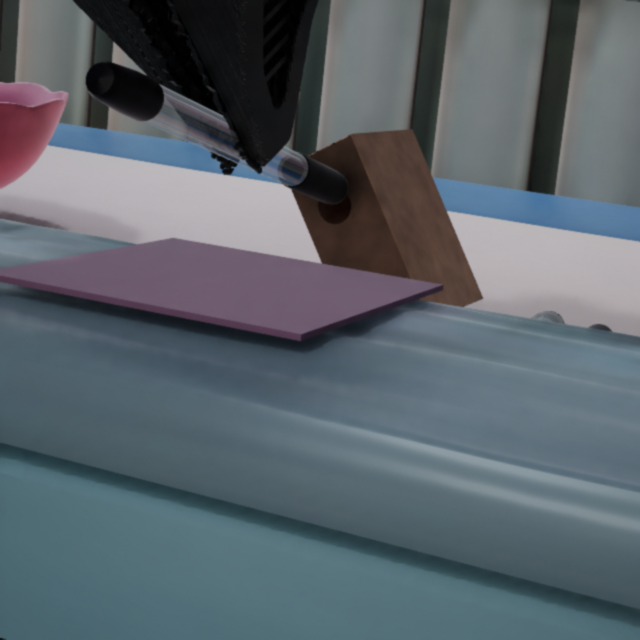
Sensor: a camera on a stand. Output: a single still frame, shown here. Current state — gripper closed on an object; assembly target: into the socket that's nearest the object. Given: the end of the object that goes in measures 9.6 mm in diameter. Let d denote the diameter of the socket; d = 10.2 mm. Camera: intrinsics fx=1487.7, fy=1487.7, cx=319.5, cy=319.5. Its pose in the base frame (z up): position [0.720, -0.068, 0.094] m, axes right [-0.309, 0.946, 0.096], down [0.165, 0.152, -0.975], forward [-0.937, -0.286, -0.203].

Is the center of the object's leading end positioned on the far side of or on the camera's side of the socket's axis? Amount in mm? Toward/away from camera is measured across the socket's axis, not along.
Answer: camera's side, 2 mm

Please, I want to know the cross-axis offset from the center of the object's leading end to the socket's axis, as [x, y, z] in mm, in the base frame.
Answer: [0.0, -0.1, -4.9]

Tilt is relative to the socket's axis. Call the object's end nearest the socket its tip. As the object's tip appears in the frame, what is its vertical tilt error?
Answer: Tip tilted down

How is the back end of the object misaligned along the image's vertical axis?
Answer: Tilted up

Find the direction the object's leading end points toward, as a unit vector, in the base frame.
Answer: [-0.96, 0.13, -0.25]

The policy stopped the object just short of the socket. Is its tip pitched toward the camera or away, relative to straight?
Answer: Its tip is pitched away from the camera.

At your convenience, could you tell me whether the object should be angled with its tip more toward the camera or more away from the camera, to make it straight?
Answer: Toward

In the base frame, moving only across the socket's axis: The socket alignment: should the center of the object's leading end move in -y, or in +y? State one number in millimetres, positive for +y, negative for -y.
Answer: 0

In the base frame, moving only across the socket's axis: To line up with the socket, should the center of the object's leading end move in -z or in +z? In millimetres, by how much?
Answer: -z, 5 mm
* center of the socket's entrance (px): (334, 206)
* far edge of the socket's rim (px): (318, 208)
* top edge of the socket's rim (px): (331, 188)
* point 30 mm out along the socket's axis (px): (286, 214)
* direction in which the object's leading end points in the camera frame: [0.40, 0.10, 0.91]
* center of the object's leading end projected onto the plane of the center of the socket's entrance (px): (336, 188)
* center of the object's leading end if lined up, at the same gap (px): (332, 206)
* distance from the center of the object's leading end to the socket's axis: 5 mm
